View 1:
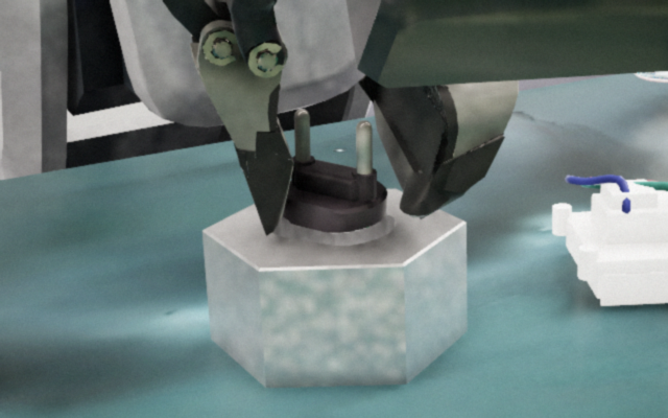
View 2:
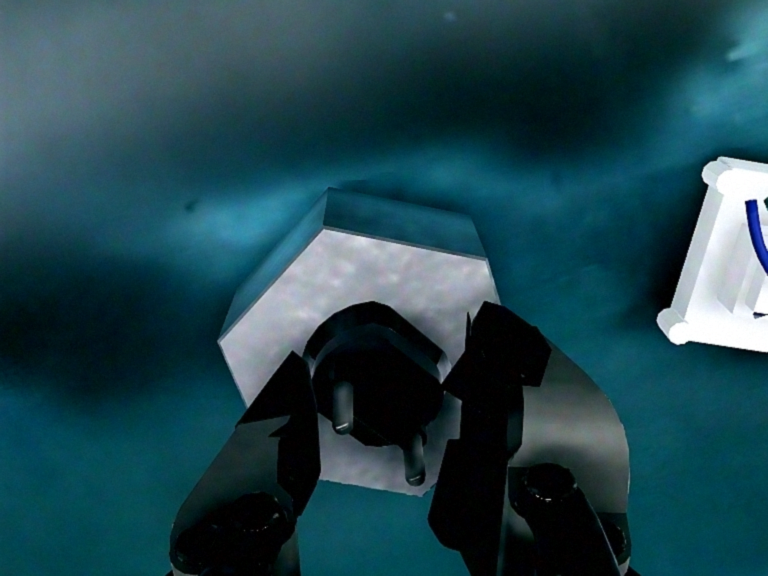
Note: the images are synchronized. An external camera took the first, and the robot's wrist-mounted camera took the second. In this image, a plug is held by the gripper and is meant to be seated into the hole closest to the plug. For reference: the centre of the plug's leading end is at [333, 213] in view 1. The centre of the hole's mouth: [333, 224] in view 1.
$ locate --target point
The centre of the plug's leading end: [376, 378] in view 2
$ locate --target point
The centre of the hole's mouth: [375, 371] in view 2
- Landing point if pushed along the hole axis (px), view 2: [376, 371]
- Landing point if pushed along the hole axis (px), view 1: [334, 224]
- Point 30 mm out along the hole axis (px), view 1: [328, 117]
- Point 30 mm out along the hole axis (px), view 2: [377, 442]
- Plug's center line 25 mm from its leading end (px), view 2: [379, 447]
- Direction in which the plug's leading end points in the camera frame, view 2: [-0.03, -0.45, 0.89]
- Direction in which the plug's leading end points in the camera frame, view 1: [0.01, 0.92, 0.40]
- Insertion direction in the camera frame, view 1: [0.04, 0.95, 0.32]

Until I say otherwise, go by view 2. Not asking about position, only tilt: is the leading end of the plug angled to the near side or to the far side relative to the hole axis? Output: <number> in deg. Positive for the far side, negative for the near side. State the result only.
-5.3
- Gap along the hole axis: 3.3 mm
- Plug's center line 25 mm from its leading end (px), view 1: [332, 125]

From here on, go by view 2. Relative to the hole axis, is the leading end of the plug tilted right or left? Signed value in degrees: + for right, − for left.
-0.5
